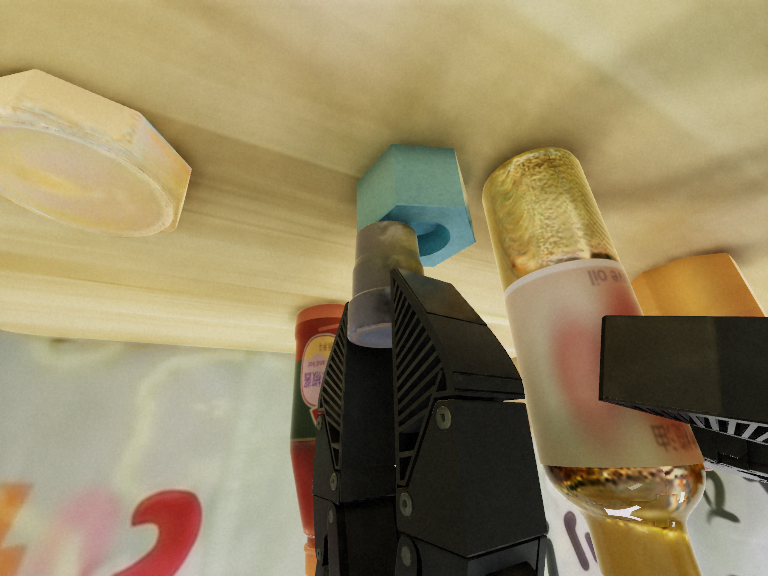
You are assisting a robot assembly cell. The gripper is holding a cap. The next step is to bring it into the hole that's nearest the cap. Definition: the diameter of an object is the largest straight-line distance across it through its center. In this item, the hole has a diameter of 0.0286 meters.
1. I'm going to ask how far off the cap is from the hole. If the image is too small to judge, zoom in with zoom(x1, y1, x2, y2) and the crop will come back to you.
zoom(300, 160, 530, 390)
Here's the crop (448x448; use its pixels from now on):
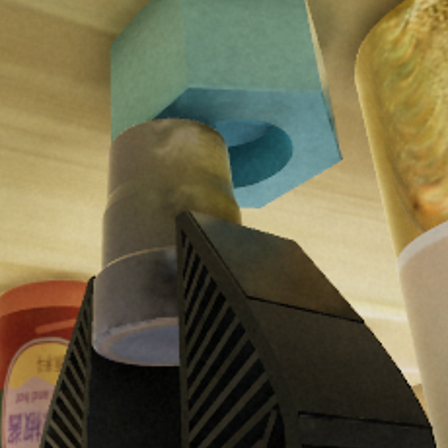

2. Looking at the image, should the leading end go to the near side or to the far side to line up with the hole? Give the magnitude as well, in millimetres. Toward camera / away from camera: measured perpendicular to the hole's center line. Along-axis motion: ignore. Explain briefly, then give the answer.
Leading end at [167, 153], hole at [230, 157]
Gap along the axis ≈ 0.7 mm
Pushed straight in, it lands at [167, 150]
Its miss has a component of 12.5 px to the near side
Scale that way ≈ 2.51 px/mm
Offset = 12.5 / 2.51 = 5.0 mm
Final answer: 5.0 mm to the far side

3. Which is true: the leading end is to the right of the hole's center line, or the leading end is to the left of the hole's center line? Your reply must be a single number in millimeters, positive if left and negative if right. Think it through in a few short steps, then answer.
Leading end at [167, 153], hole at [230, 157]
Gap along the axis ≈ 0.7 mm
Pushed straight in, it lands at [167, 150]
Its miss has a component of 62.0 px left
Scale that way ≈ 4.44 px/mm
Offset = 62.0 / 4.44 = 14.0 mm
Final answer: 14.0
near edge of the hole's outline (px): [229, 118]
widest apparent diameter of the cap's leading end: 120 px
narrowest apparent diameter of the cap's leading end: 65 px
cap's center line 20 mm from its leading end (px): [172, 234]
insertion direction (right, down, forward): [-0.04, -0.90, 0.43]
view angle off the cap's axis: 57°
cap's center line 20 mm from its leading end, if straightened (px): [171, 233]
